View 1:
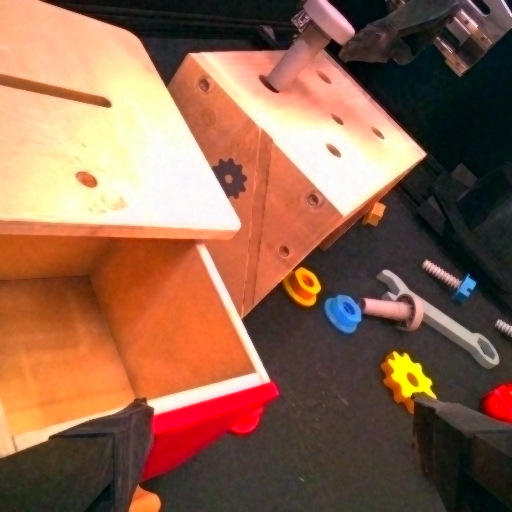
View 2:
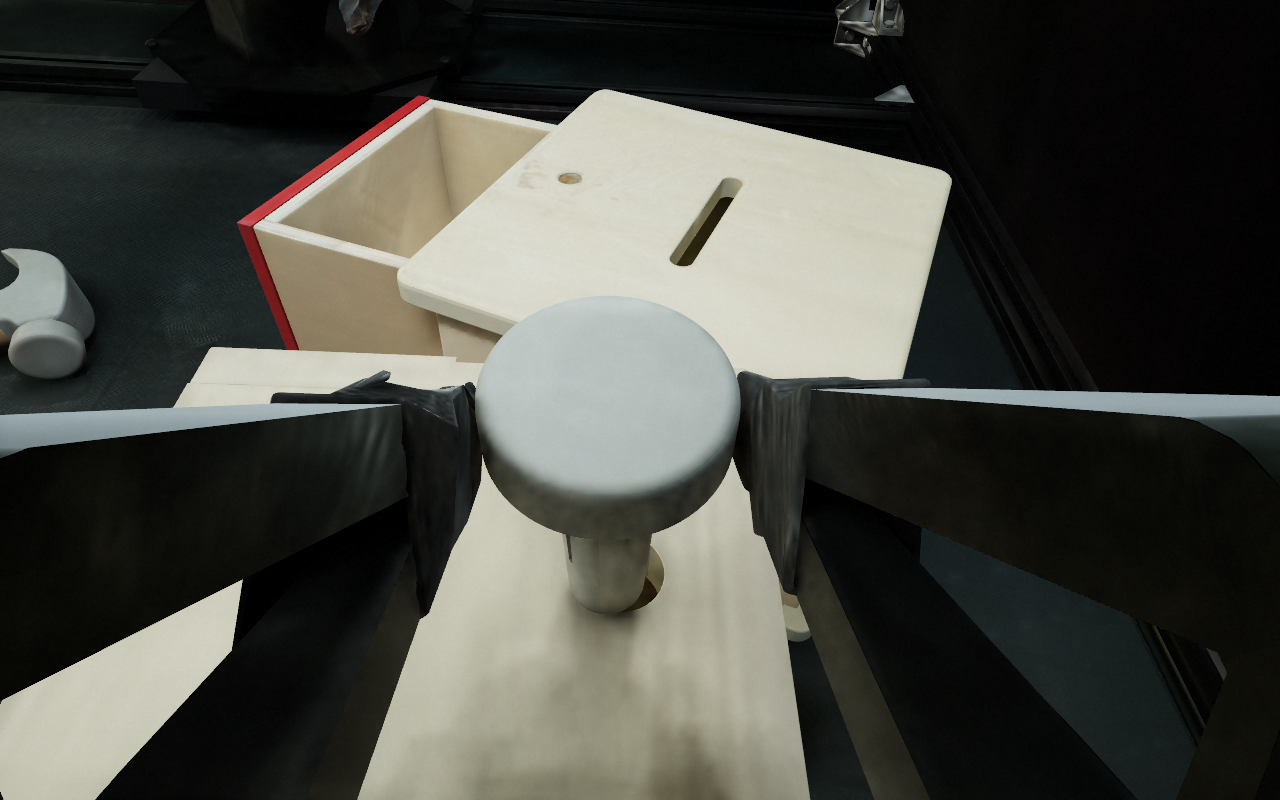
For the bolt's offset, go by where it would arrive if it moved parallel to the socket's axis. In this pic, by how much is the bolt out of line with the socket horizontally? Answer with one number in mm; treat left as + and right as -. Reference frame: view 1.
-3.0 mm
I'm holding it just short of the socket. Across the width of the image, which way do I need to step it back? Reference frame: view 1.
To the left.
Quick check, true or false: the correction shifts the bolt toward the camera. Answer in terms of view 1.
True
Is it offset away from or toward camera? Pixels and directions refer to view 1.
Away
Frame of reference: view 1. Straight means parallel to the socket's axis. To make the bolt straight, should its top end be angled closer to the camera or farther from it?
It should be angled closer to the camera.
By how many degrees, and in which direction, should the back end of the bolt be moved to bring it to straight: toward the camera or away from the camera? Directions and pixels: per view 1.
5°, toward the camera
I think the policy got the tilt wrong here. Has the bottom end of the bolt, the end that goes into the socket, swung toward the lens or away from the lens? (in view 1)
toward
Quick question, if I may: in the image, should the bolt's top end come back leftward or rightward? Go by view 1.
It should come back 3° leftward.
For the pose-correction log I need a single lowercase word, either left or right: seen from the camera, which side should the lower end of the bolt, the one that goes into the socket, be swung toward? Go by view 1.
right
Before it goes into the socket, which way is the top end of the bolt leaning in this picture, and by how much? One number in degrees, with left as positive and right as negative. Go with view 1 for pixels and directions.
-3°
